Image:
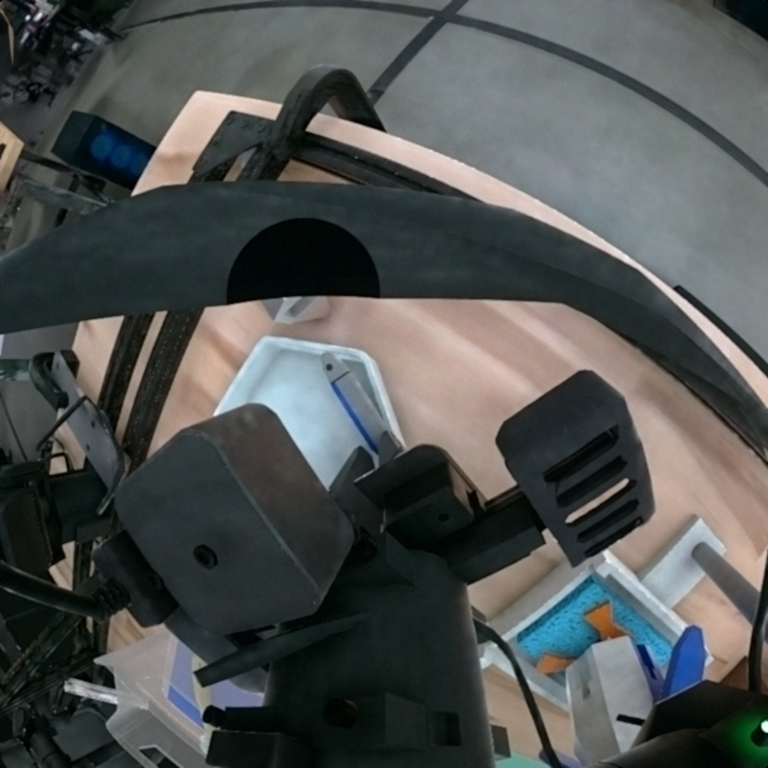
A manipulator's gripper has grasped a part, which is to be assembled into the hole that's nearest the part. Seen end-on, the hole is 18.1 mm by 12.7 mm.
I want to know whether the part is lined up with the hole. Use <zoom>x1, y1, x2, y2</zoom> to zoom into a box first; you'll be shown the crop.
<zoom>220, 230, 420, 430</zoom>
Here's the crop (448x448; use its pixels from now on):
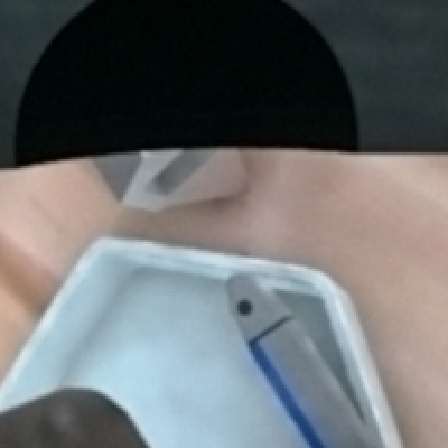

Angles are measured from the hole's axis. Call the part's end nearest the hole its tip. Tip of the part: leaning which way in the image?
Right

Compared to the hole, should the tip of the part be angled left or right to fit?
Left.

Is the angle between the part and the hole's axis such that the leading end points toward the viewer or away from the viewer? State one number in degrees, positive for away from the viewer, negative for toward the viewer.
-7

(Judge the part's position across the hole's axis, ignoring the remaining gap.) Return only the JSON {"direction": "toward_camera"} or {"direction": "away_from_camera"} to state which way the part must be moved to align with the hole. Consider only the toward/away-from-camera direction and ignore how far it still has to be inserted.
{"direction": "toward_camera"}

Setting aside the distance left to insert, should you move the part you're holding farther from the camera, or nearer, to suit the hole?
Nearer

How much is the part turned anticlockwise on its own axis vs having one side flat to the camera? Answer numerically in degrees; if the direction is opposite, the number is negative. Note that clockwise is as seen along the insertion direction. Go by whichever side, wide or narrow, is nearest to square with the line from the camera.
18
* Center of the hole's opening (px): (181, 168)
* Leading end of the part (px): (235, 275)
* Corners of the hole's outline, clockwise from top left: (140, 190), (195, 138), (220, 148), (167, 197)
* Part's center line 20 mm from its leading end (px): (281, 348)
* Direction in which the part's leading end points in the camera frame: [-0.54, -0.84, 0.04]
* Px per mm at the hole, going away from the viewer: 1.8
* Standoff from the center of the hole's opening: 28.1 mm
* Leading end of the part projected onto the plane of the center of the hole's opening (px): (173, 185)
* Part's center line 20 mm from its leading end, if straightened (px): (283, 345)
